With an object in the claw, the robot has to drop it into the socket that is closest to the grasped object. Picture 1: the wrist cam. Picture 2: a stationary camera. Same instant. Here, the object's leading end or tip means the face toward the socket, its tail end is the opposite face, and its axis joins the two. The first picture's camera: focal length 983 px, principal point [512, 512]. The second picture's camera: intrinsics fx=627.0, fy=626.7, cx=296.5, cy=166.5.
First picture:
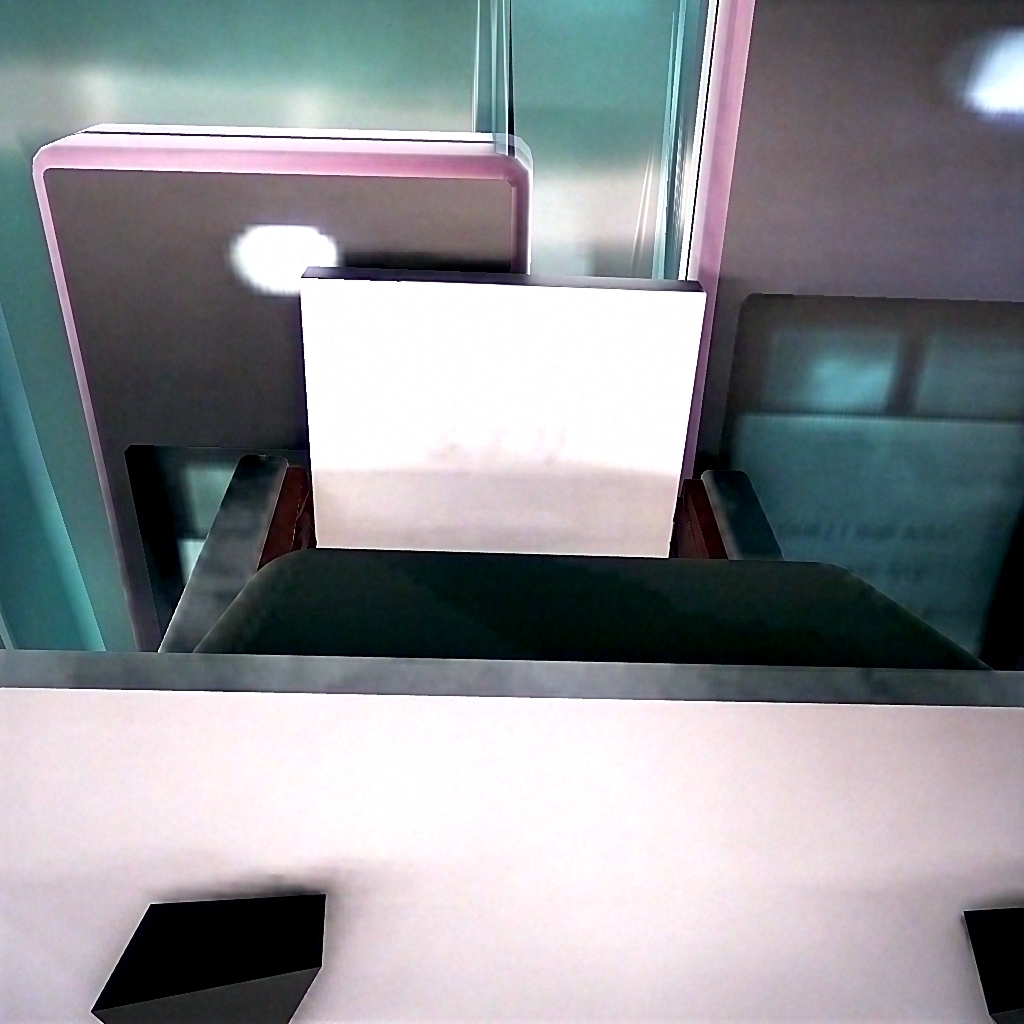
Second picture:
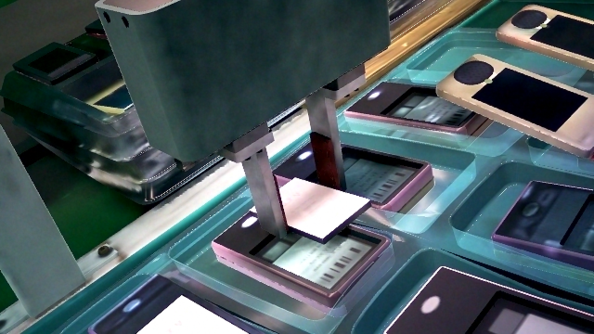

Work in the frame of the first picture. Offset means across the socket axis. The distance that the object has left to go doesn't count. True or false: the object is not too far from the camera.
True
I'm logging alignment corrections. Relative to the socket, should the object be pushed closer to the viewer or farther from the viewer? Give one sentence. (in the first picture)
It should be pushed farther from the viewer.
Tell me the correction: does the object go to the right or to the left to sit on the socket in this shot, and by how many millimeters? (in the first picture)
To the left, 17.6 millimeters
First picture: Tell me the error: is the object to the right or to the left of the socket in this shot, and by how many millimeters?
To the right, 17.6 millimeters
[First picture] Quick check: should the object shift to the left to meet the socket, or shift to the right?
It should shift to the left.
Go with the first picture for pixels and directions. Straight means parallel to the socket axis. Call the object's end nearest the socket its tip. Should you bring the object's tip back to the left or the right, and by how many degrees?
The right, 3°
